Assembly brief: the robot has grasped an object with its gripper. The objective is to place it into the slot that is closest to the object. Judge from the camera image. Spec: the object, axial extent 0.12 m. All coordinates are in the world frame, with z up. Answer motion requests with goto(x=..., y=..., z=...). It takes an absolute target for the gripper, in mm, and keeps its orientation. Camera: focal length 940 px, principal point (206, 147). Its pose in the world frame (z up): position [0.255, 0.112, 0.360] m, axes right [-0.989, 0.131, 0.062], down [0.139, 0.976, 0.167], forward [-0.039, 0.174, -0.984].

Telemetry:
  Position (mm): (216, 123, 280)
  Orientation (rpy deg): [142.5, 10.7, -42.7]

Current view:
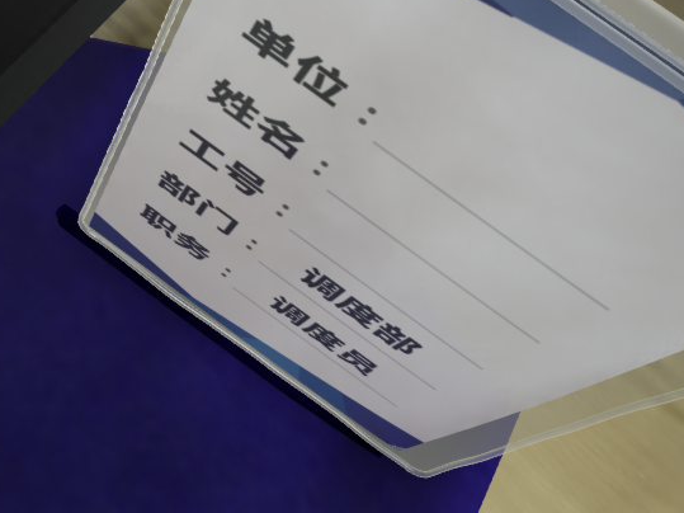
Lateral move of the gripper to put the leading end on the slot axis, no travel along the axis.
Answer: goto(x=215, y=117, z=276)
